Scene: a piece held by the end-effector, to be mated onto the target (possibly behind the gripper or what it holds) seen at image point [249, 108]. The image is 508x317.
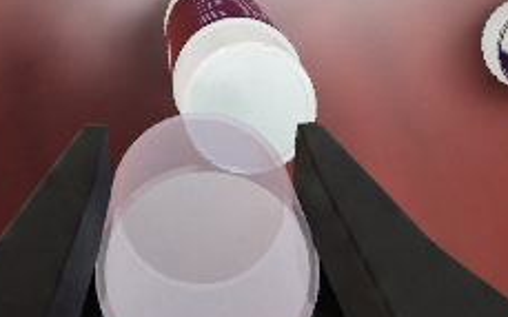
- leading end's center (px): (201, 201)
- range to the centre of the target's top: 15.6 cm
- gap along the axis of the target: 2.60 cm
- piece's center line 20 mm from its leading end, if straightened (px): (212, 262)
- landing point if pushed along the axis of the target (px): (192, 146)

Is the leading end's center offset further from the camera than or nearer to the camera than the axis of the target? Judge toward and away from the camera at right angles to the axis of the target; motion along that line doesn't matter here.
further

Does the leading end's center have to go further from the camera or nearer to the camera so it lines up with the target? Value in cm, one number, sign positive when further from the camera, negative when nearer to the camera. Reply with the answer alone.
-0.32

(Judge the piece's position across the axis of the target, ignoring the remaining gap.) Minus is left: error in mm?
-11.0 mm

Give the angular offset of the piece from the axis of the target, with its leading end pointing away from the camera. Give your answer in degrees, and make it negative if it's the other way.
1

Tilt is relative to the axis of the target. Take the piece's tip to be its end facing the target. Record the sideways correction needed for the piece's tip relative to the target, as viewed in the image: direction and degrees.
Left, 2°
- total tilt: 2 deg
